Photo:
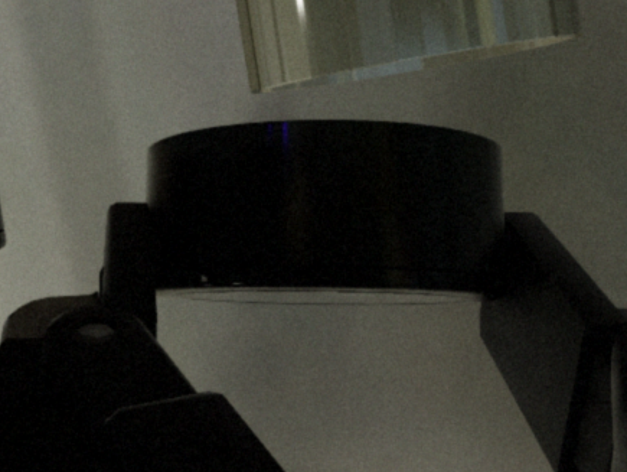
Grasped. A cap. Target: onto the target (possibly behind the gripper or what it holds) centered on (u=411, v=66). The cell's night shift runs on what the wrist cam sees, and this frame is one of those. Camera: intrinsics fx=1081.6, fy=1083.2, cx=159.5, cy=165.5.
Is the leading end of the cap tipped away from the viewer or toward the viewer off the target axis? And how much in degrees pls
away, 12 degrees
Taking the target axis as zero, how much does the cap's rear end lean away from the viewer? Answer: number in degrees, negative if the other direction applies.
-12
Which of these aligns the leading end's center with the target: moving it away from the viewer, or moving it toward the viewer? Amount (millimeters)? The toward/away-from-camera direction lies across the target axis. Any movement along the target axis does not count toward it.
Hard to tell from this view: somewhere between 6.0 mm toward and 9.0 mm away. A closer look or another angle would help.
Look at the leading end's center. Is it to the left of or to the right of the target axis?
left
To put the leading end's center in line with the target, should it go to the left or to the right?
right
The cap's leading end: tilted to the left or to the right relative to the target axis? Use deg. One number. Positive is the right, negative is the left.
8
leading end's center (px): (320, 154)
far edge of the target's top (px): (405, 72)
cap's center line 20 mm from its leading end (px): (320, 283)
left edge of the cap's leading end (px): (150, 157)
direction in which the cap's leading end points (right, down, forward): [0.02, -0.99, 0.16]
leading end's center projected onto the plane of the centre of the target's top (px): (308, 83)
